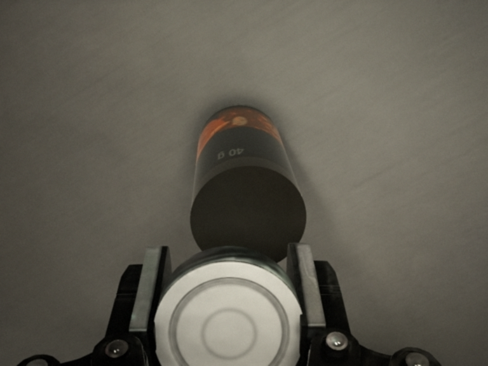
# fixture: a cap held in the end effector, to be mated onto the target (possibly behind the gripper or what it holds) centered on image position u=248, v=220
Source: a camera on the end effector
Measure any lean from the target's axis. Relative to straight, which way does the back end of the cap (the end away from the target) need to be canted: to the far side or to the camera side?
Far side
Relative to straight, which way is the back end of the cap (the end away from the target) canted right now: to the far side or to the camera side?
Camera side
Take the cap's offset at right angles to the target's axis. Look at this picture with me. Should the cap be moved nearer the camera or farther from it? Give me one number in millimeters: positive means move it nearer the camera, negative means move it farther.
+10.7 mm
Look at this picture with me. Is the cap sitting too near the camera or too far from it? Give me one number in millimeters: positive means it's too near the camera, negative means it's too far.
-10.7 mm
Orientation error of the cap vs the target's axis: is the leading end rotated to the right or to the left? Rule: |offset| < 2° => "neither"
neither
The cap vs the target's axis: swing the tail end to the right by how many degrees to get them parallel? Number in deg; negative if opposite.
0
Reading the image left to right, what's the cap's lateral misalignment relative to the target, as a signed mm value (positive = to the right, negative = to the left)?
-8.1 mm
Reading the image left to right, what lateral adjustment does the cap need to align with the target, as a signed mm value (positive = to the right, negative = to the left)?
+8.1 mm
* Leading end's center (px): (229,313)
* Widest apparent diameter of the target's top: 116 px
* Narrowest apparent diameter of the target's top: 104 px
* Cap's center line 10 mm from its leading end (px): (229,329)
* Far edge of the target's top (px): (251,271)
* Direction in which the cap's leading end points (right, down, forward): [-0.03, -0.20, 0.98]
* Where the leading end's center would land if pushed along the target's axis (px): (227,249)
